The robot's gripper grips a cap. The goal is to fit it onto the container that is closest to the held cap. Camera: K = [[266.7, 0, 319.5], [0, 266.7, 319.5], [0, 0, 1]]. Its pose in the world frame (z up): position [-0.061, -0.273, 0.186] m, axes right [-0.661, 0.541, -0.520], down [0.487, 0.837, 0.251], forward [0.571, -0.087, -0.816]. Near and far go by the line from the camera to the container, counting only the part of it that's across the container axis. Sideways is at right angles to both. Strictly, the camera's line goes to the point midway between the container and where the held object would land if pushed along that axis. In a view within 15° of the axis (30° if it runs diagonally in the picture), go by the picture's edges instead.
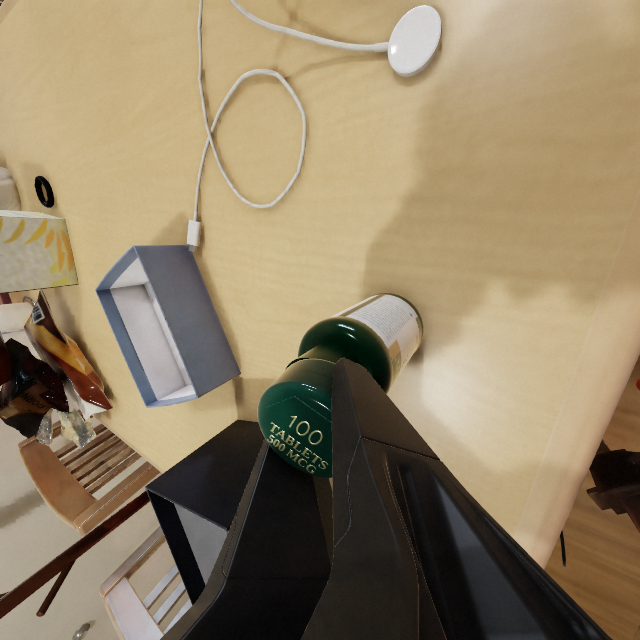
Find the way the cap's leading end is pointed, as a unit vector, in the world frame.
[0.05, -0.18, -0.98]
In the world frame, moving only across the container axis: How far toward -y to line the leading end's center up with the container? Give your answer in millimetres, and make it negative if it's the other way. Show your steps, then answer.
Move toward the bottom of the picture ≈ -6.3 mm, along [-0.21, 0.98, 0.00]
Move away from the viewer ≈ 6.0 mm, along [0.98, 0.21, 0.00]
y: -6.3 × 0.98 + 6.0 × 0.21 = -4.9 mm
Answer: 4.9
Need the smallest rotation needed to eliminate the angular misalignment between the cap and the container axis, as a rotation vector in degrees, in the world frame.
[10, 3, 0]
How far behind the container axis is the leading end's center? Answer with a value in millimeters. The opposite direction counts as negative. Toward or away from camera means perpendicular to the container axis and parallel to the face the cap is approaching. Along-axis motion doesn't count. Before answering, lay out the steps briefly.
Leading end at (324, 402), container at (311, 392)
Gap along the axis ≈ 4.2 mm
Pushed straight on, it lands at (329, 396)
Its miss has a component of 10.6 px toward the viewer
Scale that way ≈ 1.77 px/mm
Offset = 10.6 / 1.77 = 6.0 mm
Answer: -6.0
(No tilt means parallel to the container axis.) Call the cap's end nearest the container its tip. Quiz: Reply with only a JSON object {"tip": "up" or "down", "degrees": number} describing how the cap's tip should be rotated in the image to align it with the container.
{"tip": "down", "degrees": 11}
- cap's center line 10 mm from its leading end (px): (314, 419)
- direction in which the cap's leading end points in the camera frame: [0.38, -0.37, 0.85]
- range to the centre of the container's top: 11.6 cm
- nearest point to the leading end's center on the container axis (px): (306, 397)
